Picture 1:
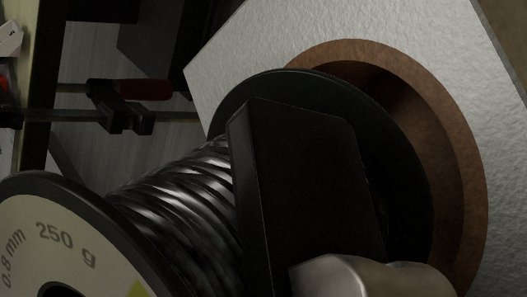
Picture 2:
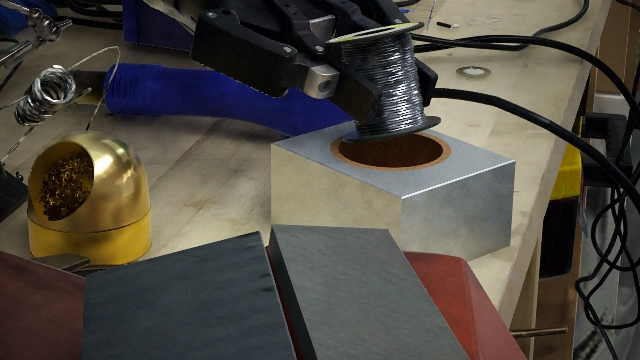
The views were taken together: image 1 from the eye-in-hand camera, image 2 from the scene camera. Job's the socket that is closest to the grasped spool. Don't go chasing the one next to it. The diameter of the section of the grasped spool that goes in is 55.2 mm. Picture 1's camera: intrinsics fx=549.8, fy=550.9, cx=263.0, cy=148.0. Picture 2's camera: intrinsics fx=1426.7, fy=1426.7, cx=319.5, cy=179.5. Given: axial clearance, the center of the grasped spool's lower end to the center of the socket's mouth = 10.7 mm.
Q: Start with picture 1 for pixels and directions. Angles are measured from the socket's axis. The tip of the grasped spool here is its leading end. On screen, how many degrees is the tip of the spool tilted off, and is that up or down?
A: 16.2°, up
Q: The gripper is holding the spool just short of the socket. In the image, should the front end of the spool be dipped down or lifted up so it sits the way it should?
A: down
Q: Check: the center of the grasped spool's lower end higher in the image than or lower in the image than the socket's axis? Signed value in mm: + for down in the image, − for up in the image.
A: -0.8
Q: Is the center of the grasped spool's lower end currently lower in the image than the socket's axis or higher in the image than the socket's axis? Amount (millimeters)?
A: 0.8 mm higher
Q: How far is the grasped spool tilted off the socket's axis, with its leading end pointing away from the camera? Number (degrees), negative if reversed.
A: 5.0
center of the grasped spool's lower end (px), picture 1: [307, 195]
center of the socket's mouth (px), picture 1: [342, 191]
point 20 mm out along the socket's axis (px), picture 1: [276, 206]
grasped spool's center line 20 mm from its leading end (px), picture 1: [248, 239]
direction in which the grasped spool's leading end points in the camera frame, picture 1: [0.60, -0.34, 0.72]
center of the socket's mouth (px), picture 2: [390, 148]
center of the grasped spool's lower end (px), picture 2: [392, 131]
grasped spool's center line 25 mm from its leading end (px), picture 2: [383, 86]
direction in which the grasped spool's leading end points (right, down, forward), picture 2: [0.20, 0.97, 0.16]
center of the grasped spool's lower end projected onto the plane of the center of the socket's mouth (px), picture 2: [391, 149]
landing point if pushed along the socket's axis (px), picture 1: [340, 188]
